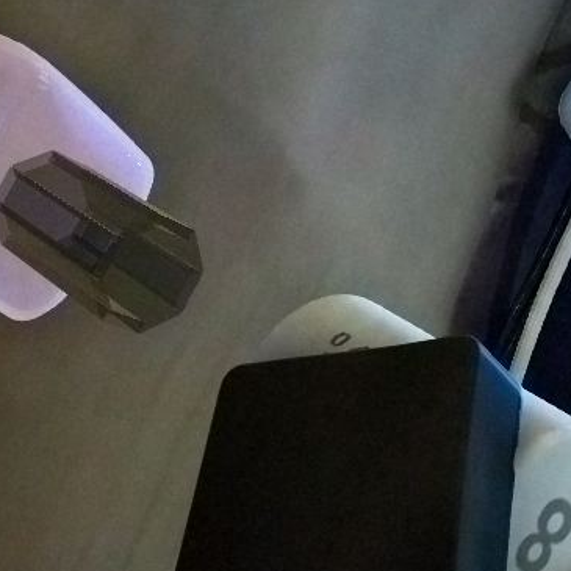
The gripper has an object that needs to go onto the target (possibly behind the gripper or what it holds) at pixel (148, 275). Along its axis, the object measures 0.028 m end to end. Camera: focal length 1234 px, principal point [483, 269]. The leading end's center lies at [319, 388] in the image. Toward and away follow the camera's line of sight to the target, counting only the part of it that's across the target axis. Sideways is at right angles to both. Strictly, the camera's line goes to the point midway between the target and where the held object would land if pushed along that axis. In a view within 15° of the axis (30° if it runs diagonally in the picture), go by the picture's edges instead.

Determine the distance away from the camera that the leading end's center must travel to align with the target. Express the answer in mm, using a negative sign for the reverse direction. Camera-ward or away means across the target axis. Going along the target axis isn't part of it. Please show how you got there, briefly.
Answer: Leading end at [319, 388], target at [148, 275]
Gap along the axis ≈ 33.3 mm
Pushed straight on, it lands at [129, 258]
Its miss has a component of 25.9 px nearer to the camera
Scale that way ≈ 7.77 px/mm
Offset = 25.9 / 7.77 = 3.3 mm
=> +3.3
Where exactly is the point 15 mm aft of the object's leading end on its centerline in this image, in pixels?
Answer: [432, 463]
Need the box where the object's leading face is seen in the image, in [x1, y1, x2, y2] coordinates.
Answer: [232, 293, 397, 480]
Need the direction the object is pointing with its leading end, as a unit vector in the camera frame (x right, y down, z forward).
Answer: [-0.69, -0.33, 0.65]
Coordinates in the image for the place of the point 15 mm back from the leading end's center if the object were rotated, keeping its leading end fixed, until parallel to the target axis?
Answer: [432, 466]
